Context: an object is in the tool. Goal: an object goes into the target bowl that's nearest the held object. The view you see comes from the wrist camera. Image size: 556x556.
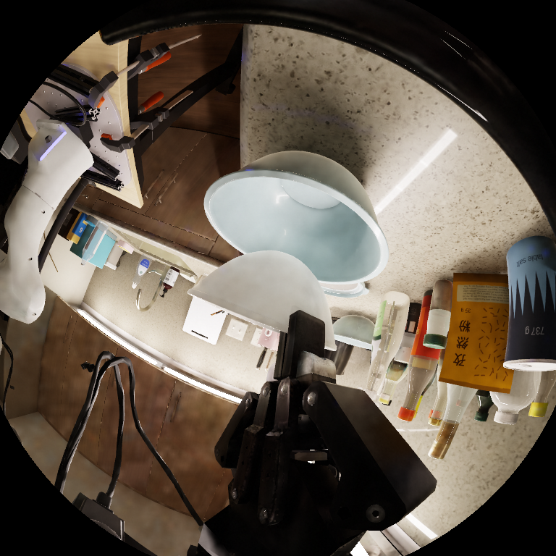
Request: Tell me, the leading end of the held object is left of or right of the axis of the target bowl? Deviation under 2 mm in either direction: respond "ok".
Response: ok
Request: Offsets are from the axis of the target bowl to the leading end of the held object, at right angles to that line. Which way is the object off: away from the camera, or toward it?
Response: toward
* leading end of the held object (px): (285, 259)
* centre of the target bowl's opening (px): (291, 242)
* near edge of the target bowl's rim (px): (312, 187)
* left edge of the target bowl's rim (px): (212, 214)
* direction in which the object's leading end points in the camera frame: [0.35, -0.90, 0.26]
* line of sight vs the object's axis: 70 degrees
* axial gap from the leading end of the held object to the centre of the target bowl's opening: 22.2 mm
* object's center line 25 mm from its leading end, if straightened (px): (275, 285)
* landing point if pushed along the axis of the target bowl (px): (293, 238)
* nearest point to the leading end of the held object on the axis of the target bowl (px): (283, 262)
